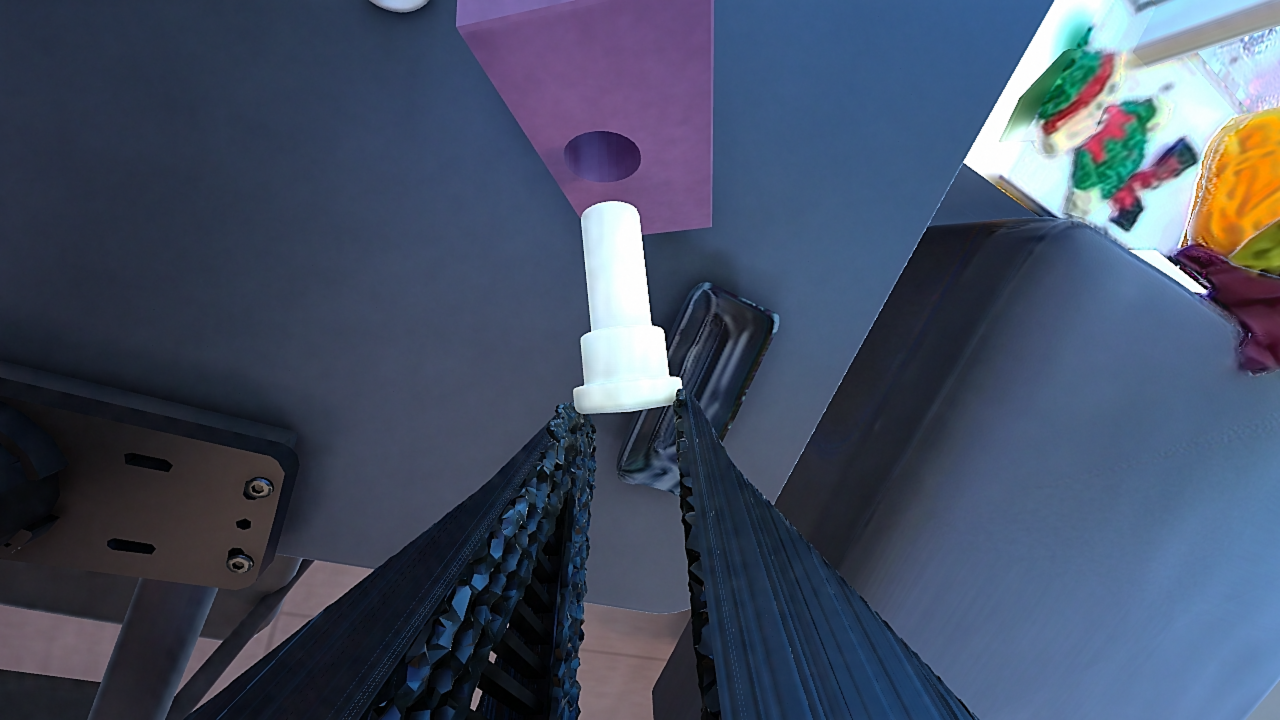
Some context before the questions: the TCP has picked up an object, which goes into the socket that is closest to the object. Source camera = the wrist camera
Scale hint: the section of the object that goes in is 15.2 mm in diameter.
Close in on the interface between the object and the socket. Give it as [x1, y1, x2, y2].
[390, 90, 750, 450]
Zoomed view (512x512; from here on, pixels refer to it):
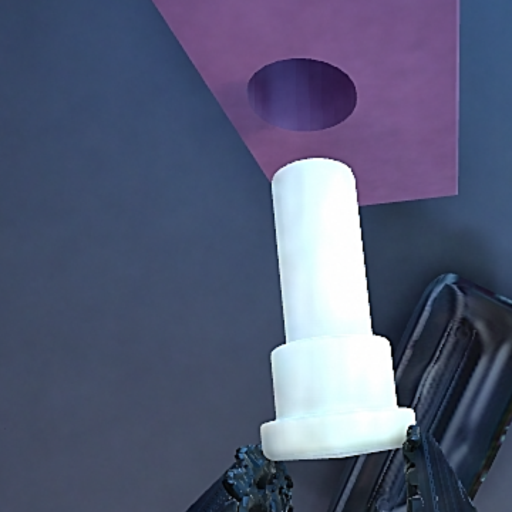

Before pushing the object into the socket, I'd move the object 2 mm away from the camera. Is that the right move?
No. Swing the object's tail end 5° left, pivoting on its leading end. Then make that move, and push it straight in.

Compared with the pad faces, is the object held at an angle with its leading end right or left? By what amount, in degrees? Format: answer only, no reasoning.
left, 1°

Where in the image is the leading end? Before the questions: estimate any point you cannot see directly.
(312, 177)

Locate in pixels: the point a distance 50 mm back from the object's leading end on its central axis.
(340, 449)

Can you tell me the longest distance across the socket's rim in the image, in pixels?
110 px

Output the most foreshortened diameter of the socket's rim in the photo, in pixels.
73 px

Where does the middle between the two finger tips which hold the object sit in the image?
(344, 462)

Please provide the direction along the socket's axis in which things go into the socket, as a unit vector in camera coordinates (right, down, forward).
[-0.03, -0.99, 0.15]

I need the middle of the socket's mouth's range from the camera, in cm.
12.0 cm

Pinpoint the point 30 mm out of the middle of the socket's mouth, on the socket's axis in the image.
(304, 246)

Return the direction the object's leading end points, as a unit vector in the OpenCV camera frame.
[-0.11, -0.99, 0.12]

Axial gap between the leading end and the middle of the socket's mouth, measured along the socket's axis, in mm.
18 mm

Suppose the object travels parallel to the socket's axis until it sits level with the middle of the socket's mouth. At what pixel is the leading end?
(311, 91)

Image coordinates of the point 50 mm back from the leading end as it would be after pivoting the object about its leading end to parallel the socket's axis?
(317, 451)
